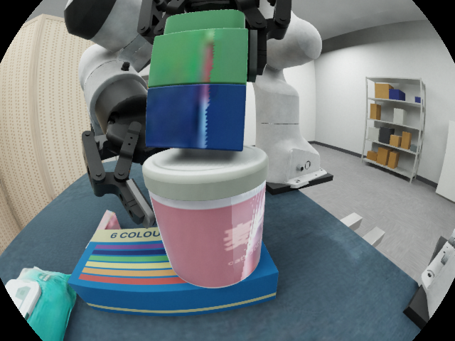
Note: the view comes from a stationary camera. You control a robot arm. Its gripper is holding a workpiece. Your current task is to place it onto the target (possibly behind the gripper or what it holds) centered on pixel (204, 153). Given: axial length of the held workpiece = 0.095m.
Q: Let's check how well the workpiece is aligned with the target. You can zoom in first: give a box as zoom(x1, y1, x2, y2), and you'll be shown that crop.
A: zoom(140, 0, 380, 240)
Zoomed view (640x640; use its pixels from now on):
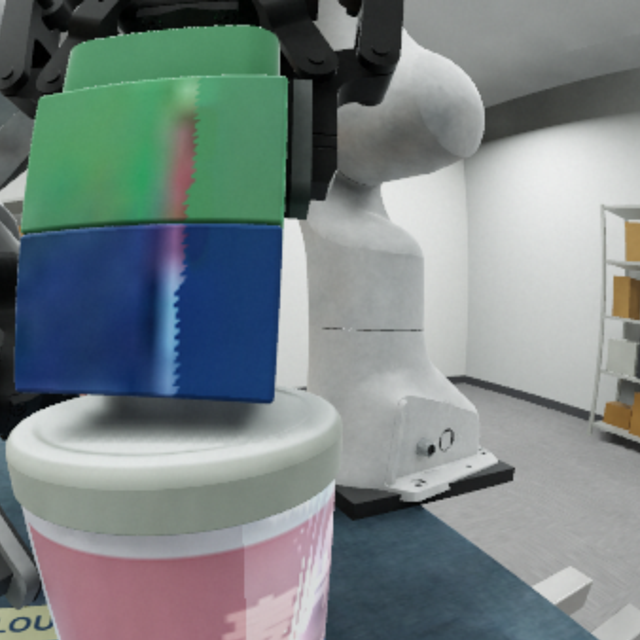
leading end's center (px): (165, 385)
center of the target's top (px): (171, 409)
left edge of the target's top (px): (12, 424)
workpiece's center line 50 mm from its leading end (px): (174, 211)
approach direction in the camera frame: [0.04, 0.94, 0.33]
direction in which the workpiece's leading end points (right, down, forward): [-0.05, 0.97, 0.23]
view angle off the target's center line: 77°
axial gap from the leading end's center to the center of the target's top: 6.8 mm
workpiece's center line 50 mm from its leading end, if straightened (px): (155, 207)
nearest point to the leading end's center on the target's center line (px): (169, 386)
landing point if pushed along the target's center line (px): (167, 409)

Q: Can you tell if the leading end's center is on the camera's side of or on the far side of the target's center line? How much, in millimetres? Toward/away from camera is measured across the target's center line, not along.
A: Hard to tell from this view: probably between 7.0 mm to the camera's side and 3.0 mm to the far side. I'd look again from closer, or from another side.

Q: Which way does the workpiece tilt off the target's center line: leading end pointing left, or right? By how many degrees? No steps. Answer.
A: left, 6°

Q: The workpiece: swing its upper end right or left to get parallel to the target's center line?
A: left

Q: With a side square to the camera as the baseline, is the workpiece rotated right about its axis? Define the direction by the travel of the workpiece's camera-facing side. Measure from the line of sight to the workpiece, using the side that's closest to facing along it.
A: no

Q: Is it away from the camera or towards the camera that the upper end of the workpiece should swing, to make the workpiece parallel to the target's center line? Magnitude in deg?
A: towards, 5°

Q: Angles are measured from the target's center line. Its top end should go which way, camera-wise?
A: Toward the camera.
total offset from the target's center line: 1.4 mm
